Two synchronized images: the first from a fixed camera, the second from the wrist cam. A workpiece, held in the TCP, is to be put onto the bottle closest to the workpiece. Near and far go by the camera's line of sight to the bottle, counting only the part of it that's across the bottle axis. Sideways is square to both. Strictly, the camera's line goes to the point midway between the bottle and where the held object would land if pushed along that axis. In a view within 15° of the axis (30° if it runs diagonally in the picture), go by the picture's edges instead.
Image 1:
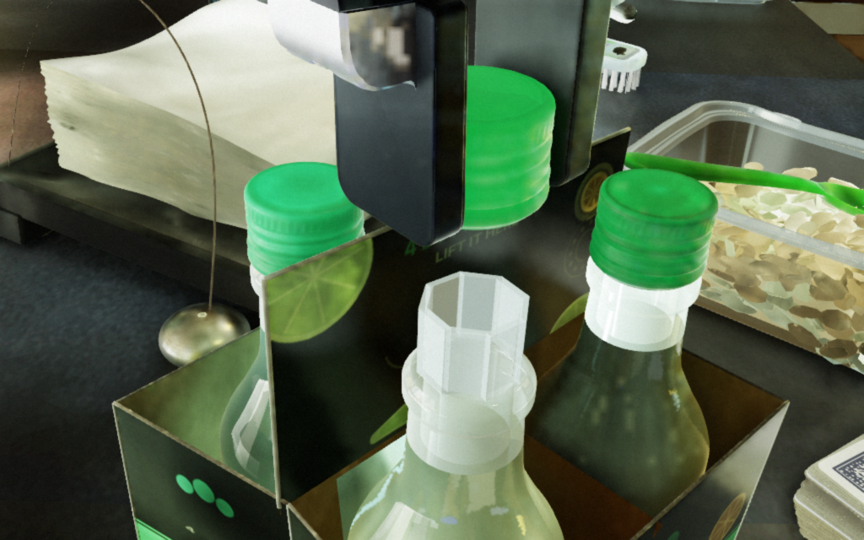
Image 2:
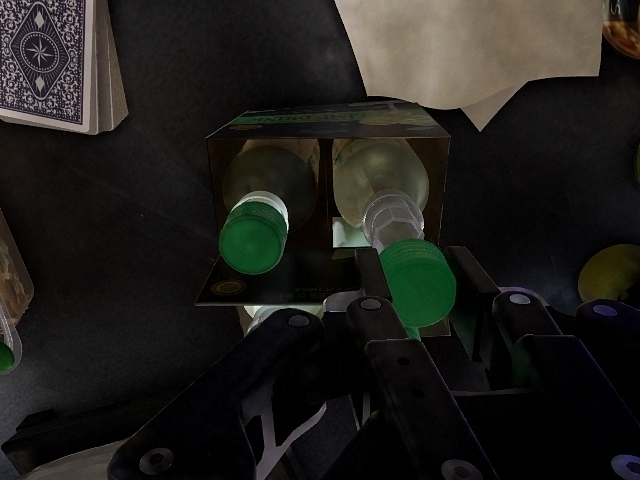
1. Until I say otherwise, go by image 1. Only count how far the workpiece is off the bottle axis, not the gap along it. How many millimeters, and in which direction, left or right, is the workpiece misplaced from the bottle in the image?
2 mm, left
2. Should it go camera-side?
Yes.
